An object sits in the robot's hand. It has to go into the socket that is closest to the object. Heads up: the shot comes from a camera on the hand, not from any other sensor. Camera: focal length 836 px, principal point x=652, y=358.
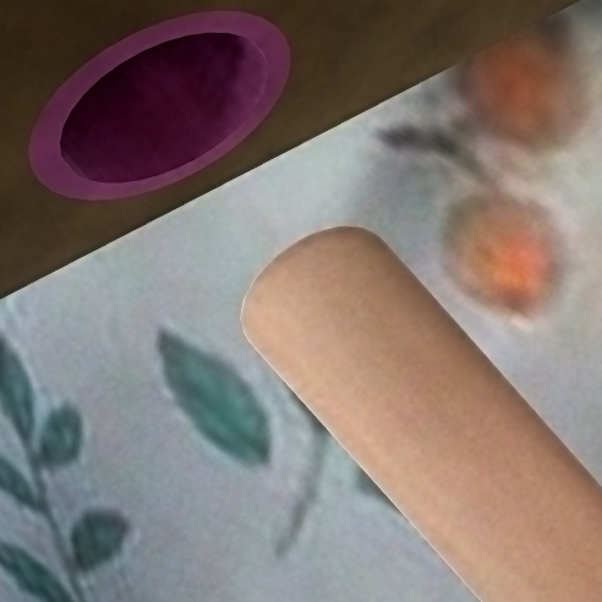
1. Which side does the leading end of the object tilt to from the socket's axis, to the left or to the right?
left
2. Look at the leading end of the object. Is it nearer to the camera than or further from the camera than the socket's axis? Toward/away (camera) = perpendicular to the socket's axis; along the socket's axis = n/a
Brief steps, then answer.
Leading end at x=288, y=257, socket at x=172, y=111
Gap along the axis ≈ 15.1 mm
Pushed straight in, it lands at x=186, y=133
Its miss has a component of 26.0 px further from the camera
Scale that way ≈ 5.89 px/mm
Offset = 26.0 / 5.89 = 4.4 mm
Final answer: further
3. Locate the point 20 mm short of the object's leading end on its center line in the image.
x=429, y=415
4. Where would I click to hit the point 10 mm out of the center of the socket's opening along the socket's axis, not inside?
x=244, y=198
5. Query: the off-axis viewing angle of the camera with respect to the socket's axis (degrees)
61
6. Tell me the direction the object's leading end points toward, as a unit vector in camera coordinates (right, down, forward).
[-0.66, -0.75, -0.02]
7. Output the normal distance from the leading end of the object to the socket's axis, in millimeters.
4.4
